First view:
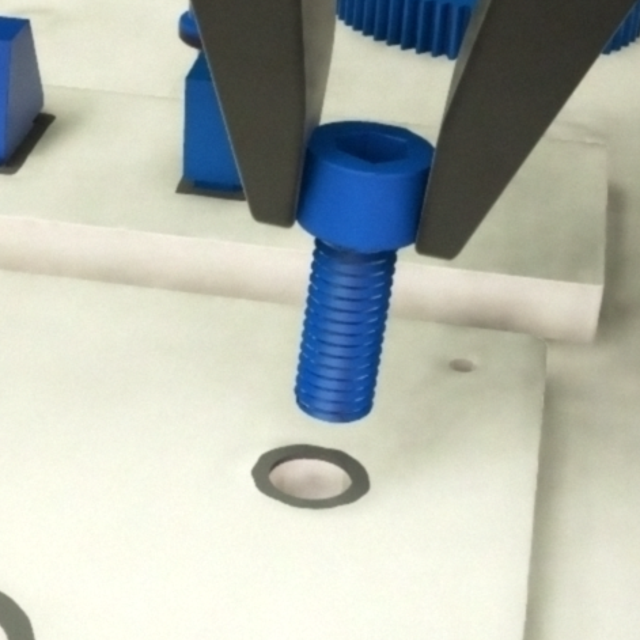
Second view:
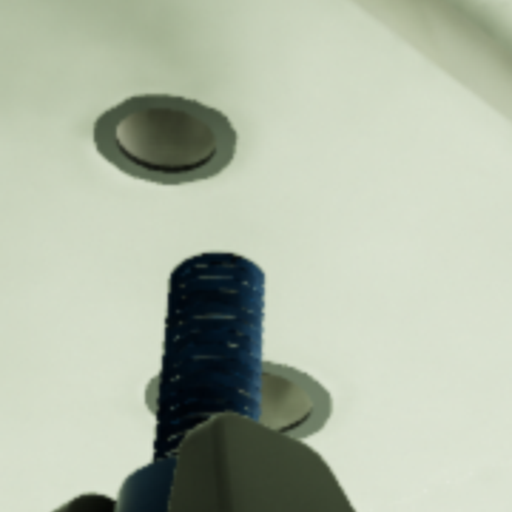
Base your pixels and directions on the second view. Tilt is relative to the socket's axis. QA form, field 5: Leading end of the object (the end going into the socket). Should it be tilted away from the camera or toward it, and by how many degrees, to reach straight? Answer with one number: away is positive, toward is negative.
-3°

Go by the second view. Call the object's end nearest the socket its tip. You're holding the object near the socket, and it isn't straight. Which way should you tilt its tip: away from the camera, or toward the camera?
toward

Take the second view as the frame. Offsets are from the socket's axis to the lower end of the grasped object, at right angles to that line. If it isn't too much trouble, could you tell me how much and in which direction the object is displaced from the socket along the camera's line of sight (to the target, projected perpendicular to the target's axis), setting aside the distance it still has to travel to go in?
1.5 mm away from the camera

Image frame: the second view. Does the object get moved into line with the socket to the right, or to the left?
left

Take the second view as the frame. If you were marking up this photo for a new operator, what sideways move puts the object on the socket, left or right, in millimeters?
Left, 5.8 mm
